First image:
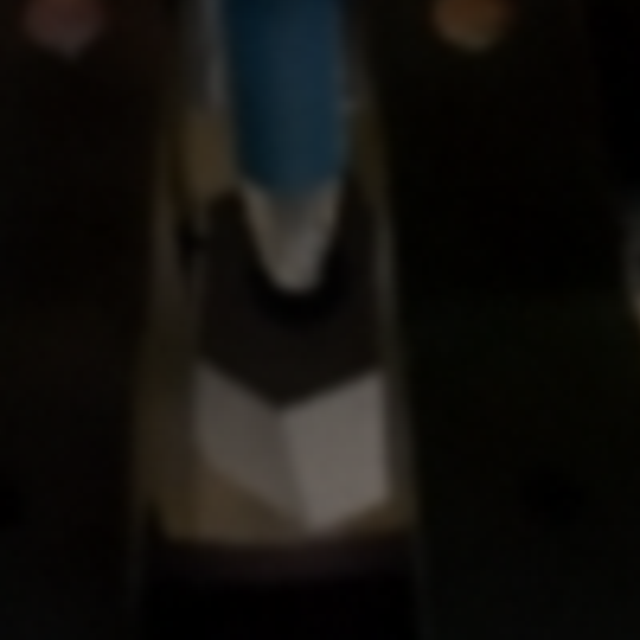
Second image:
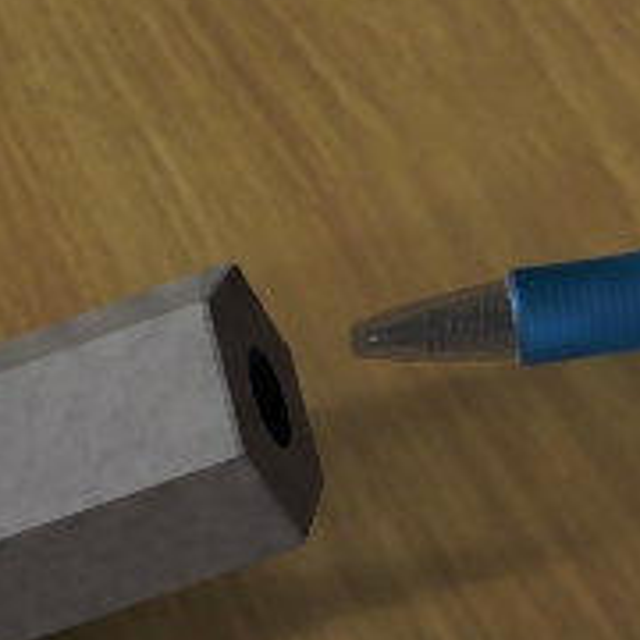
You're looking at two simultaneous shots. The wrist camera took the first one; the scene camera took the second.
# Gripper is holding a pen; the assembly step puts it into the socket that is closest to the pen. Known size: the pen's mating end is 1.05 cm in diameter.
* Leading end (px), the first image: (295, 276)
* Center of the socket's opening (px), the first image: (299, 278)
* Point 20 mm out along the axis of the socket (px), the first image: (282, 190)
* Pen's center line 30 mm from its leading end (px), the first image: (287, 56)
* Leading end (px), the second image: (349, 341)
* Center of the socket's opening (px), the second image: (269, 397)
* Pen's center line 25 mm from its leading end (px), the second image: (591, 309)
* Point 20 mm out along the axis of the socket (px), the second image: (448, 334)
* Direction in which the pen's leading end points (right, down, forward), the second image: [-0.99, 0.12, -0.10]
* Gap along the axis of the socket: 11 mm
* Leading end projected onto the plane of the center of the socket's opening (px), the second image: (251, 375)
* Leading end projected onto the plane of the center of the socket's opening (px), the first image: (304, 320)
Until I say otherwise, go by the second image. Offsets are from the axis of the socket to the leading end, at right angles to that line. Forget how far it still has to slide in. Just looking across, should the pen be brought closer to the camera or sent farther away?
farther away
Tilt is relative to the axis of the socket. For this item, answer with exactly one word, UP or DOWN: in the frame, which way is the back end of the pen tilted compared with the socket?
DOWN
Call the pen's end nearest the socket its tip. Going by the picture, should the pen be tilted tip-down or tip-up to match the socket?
tip-down
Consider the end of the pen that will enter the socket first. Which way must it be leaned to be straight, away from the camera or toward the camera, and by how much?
Away from the camera, 10°
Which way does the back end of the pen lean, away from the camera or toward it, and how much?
Away from the camera, 10 degrees.
